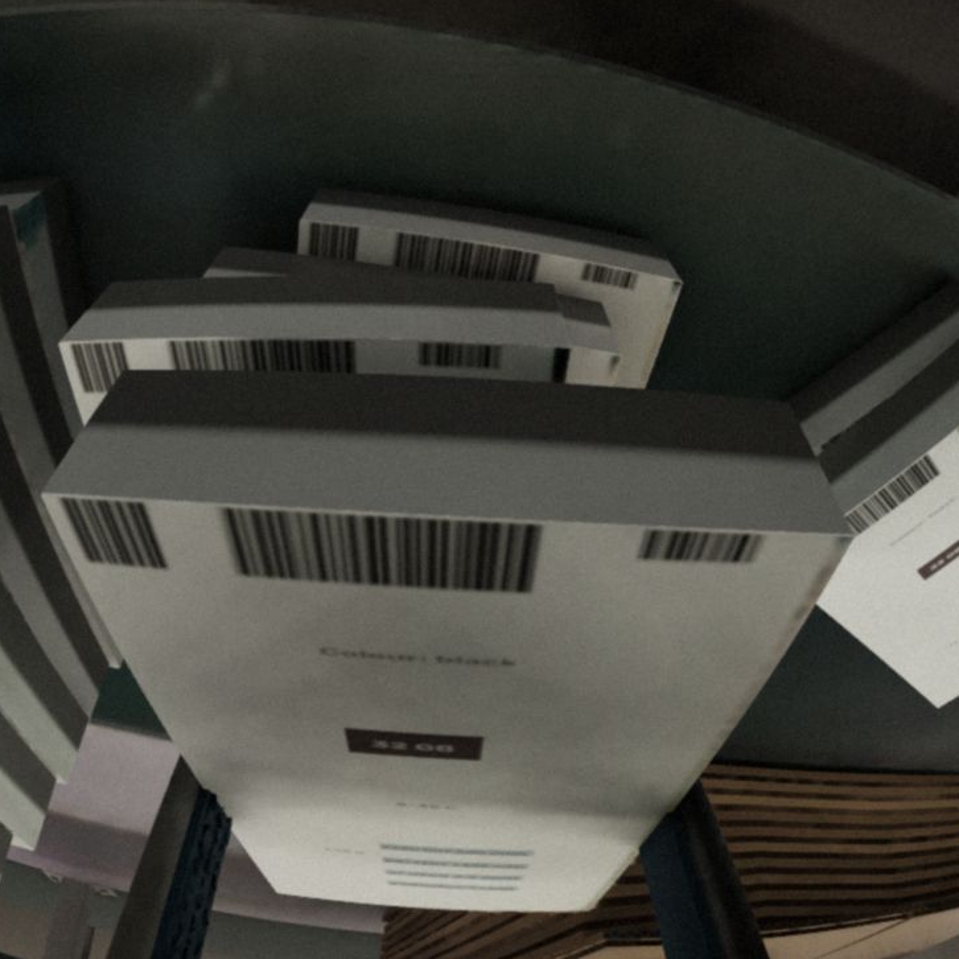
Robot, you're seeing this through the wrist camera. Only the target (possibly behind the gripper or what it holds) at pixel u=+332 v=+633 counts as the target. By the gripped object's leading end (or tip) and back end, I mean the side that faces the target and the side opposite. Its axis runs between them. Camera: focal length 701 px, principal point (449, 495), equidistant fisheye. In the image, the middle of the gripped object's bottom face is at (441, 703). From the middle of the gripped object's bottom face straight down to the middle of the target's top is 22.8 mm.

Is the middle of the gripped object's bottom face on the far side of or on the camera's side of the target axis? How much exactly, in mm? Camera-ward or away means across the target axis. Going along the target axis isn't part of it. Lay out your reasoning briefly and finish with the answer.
Leading end at (441, 703), target at (332, 633)
Gap along the axis ≈ 22.8 mm
Pushed straight on, it lands at (444, 614)
Its miss has a component of 29.3 px towards the camera
Scale that way ≈ 2.66 px/mm
Offset = 29.3 / 2.66 = 11.0 mm
Answer: 11.0 mm to the camera's side
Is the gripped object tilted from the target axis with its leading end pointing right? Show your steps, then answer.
Leading end at (441, 703)
20 mm back along its center line: (435, 794)
If it were straight, that would be at (439, 794)
The difference has a component of 3.2 px left
At about 5.41 px/mm, that's 3.2 / 5.41 = 0.6 mm
Its back end leans asin(0.6 / 20) = 2° that way, so its leading end points right
Answer: Yes
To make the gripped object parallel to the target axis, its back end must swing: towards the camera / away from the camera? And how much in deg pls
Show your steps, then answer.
Leading end at (441, 703)
20 mm back along its center line: (435, 794)
If it were straight, that would be at (439, 794)
The difference has a component of 0.8 px away from the camera
At about 2.16 px/mm, that's 0.8 / 2.16 = 0.4 mm
Its back end leans asin(0.4 / 20) = 1° that way, so its leading end points towards the camera
Answer: 1 degree towards
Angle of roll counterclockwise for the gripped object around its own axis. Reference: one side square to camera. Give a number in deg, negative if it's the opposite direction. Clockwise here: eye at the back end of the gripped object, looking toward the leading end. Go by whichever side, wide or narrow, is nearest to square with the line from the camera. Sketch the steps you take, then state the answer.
Across its leading end, its midline runs from (230, 685) to (654, 709)
Square to the camera, that would run from (230, 684) to (654, 710)
So it's rolled about 1° counterclockwise
Answer: +1
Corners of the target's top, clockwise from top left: (54, 341), (573, 345), (495, 779), (223, 762)
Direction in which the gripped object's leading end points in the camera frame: [0.05, -0.68, 0.73]
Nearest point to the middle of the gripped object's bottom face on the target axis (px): (319, 718)
